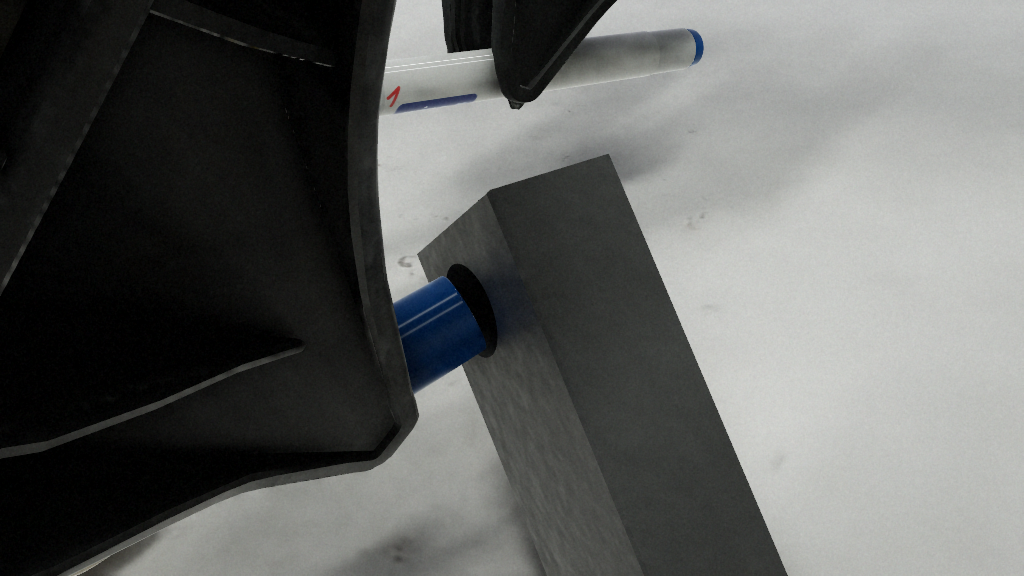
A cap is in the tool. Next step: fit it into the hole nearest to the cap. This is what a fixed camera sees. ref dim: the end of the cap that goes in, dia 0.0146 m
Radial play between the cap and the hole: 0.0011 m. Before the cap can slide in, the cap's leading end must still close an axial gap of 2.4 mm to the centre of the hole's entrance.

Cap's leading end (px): (465, 311)
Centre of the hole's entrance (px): (470, 311)
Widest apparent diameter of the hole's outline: 99 px
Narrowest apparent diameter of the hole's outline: 41 px
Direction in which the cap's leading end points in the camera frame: [0.85, -0.49, 0.19]
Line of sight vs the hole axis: 66°
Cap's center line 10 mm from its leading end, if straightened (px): (411, 332)
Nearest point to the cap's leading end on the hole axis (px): (458, 315)
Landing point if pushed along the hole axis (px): (477, 307)

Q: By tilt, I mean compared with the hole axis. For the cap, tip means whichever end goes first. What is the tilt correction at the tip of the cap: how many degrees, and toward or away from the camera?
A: 16° away from the camera

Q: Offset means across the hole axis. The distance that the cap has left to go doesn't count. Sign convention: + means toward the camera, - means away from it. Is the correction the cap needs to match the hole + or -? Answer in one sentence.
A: The correction is -.

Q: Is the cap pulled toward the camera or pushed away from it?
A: pulled

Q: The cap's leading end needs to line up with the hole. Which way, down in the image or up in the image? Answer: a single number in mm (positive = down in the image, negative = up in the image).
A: 0
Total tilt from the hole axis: 18°
